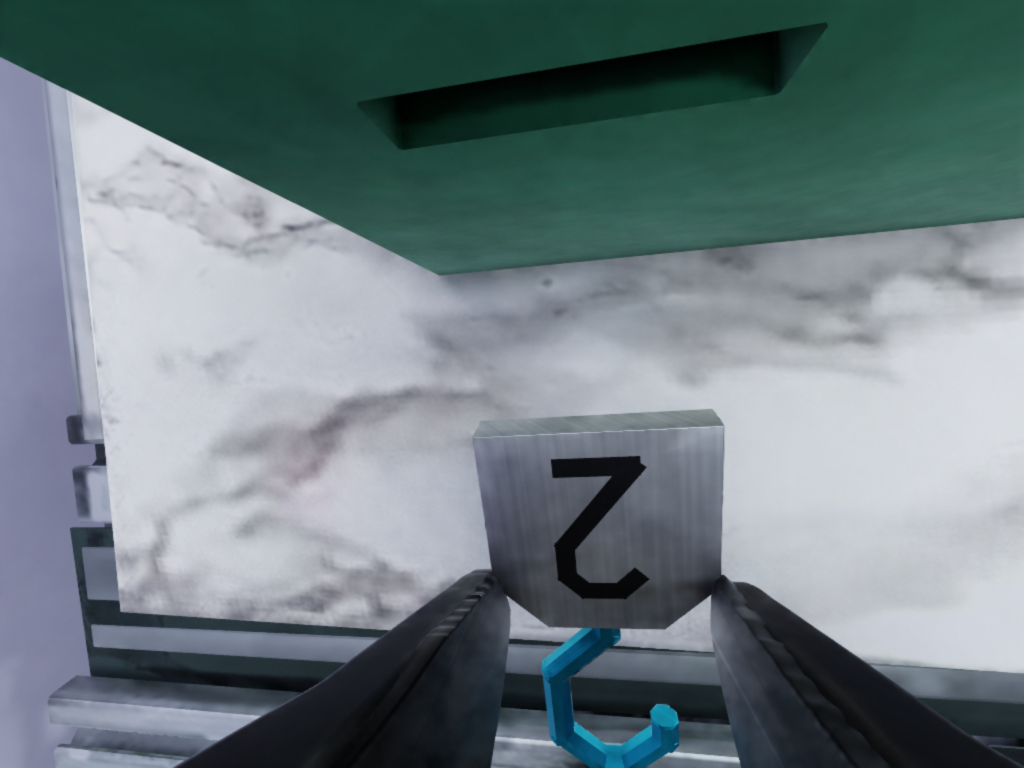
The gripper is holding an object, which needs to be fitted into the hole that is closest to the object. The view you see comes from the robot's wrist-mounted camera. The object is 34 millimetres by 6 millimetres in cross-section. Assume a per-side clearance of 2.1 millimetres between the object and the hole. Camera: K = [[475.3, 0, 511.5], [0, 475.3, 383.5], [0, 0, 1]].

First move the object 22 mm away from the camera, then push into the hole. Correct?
Not yet. That move goes the wrong way. Swing the object's rear end 15° towards the camera, pivoting on its leading end. Move the object 22 mm towards the camera. Then slide it straight in.
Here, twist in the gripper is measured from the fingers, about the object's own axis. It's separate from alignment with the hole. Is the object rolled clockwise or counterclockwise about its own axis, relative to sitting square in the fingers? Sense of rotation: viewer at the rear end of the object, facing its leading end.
Clockwise
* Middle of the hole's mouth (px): (574, 98)
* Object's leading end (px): (592, 422)
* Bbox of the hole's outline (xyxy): [353, 21, 831, 150]
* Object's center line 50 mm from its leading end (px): (609, 689)
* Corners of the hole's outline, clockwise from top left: (353, 102), (831, 21), (778, 94), (400, 150)
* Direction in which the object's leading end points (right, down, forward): [-0.11, -0.95, -0.30]
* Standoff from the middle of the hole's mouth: 33 mm
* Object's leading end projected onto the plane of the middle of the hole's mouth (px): (579, 183)
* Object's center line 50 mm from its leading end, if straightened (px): (611, 759)
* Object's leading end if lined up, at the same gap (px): (595, 455)
